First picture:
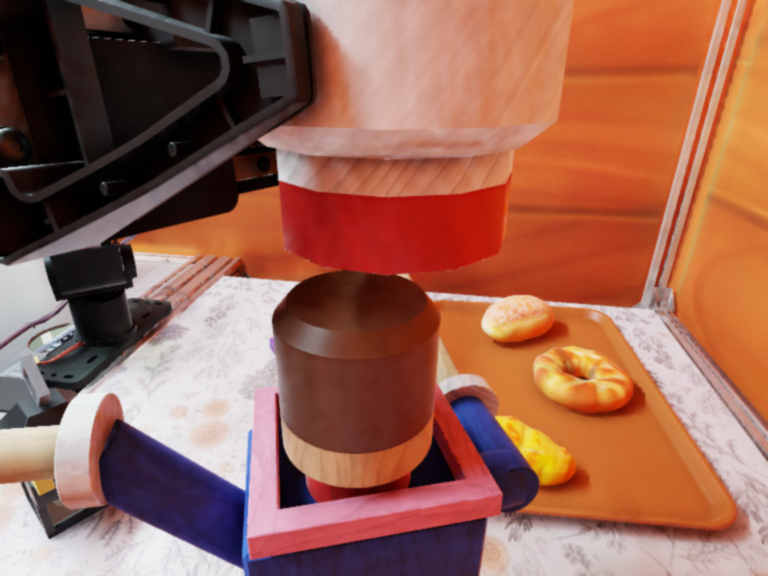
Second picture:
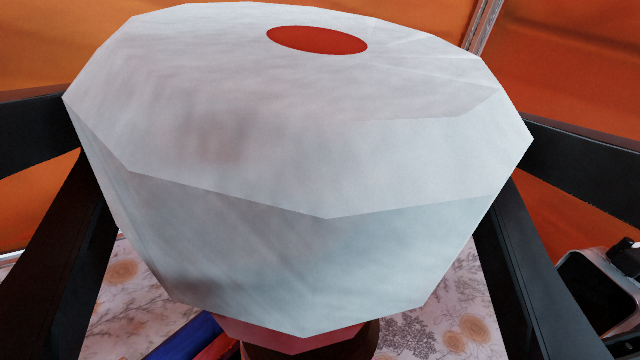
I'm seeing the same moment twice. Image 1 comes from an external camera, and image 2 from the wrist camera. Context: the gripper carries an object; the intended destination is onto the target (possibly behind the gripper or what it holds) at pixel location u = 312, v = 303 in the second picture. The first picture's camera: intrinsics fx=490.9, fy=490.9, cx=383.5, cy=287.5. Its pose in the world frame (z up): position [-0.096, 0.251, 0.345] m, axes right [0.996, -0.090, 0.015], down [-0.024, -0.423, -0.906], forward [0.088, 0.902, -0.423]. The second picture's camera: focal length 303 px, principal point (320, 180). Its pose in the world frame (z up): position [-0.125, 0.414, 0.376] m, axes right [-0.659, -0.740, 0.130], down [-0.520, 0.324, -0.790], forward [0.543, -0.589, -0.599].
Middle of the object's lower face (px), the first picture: (392, 233)
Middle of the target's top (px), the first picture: (356, 296)
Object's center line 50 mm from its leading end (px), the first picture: (395, 16)
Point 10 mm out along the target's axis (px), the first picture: (356, 262)
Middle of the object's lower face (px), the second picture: (294, 251)
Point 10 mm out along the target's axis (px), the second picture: (316, 285)
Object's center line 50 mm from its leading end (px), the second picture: (311, 92)
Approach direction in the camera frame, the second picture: [-0.13, 0.79, 0.60]
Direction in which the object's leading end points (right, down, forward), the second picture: [-0.12, 0.78, 0.62]
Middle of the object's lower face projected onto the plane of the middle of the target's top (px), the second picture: (290, 285)
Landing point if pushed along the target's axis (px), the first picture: (391, 293)
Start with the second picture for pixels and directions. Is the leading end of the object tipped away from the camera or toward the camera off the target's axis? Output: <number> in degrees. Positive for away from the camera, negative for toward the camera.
1
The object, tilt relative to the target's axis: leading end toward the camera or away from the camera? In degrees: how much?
Away, 1°
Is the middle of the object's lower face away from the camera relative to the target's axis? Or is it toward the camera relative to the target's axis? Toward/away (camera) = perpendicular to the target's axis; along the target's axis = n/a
Away
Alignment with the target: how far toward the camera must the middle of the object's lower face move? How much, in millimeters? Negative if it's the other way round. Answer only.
5
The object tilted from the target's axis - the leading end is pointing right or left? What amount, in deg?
0°
